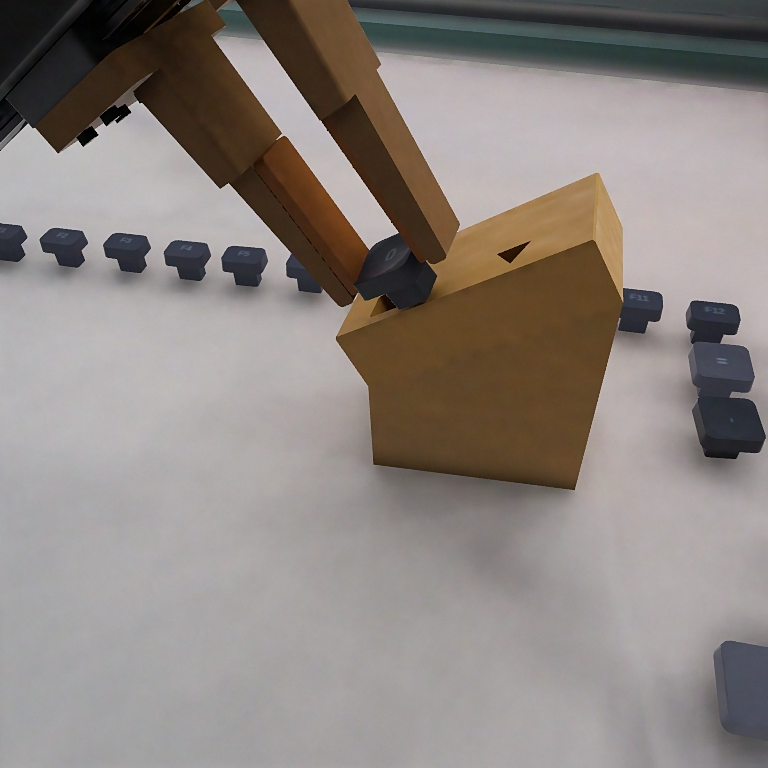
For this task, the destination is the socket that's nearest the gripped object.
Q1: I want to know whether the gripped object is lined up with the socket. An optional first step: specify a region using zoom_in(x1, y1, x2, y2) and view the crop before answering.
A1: zoom_in(340, 200, 520, 380)
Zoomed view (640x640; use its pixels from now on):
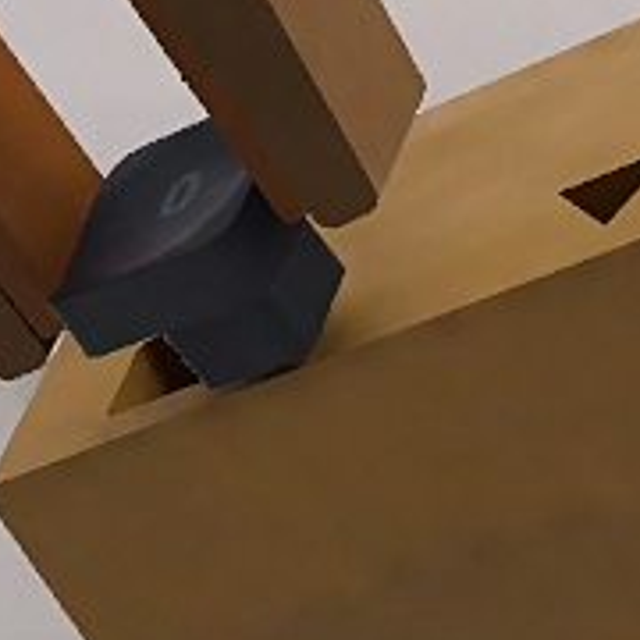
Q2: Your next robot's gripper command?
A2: Tilt the gripped object's rear end 7.0 deg to the right and 3.9 deg further from the camera, pivoting on its leading end. Twist it 10.0 deg anticlockwise, as seen from its rear end. Shift the gripped object 6 mm to the left and 8 mm further from the camera. Then guide it straight in.
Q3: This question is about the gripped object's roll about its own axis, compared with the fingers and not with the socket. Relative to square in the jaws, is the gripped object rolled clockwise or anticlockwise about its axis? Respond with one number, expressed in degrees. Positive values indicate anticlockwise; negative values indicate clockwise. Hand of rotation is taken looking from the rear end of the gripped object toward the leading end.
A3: -7.3
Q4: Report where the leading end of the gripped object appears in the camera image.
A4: x=276, y=328
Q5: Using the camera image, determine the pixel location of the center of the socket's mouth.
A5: x=181, y=357
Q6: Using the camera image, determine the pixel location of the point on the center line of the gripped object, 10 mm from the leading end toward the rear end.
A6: x=183, y=213
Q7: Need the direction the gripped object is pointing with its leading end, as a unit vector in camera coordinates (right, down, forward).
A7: [0.59, 0.64, 0.49]
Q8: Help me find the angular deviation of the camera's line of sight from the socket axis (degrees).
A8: 68.9
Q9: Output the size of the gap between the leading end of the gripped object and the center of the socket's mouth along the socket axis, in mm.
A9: 1
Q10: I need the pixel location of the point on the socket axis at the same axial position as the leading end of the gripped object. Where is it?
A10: x=171, y=341
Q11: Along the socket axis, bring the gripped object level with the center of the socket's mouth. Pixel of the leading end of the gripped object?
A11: x=286, y=345
